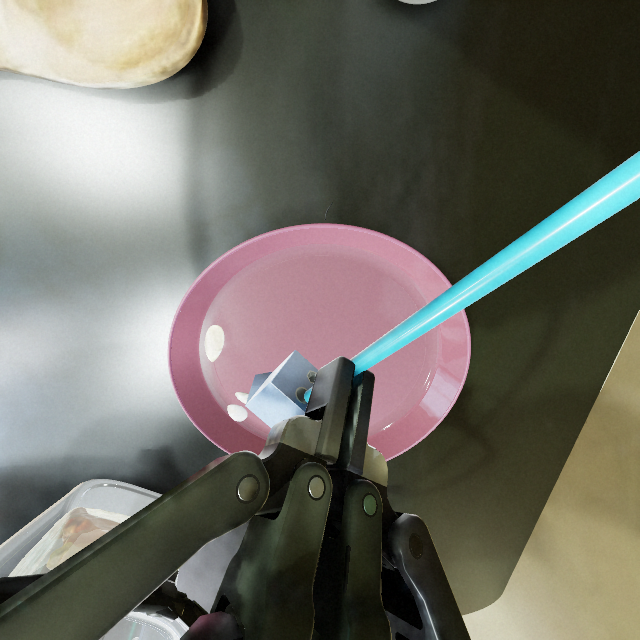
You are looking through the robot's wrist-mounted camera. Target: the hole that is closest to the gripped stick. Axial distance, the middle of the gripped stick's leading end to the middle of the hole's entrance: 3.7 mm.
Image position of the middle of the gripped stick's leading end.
(309, 397)

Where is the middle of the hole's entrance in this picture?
(302, 395)

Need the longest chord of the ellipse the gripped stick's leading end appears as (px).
14 px

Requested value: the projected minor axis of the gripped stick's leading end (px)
11 px

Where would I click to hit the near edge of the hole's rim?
(298, 398)

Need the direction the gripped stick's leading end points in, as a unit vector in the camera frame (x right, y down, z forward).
[-0.53, 0.55, 0.65]

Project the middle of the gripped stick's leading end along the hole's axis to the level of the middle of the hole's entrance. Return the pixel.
(305, 400)

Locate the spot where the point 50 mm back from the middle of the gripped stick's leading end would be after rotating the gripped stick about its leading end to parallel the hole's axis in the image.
(376, 350)

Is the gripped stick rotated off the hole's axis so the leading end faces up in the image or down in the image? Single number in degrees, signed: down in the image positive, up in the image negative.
-1

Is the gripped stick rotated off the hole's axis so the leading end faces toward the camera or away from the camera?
away

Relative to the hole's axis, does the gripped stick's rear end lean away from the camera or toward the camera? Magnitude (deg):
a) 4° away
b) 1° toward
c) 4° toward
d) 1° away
c
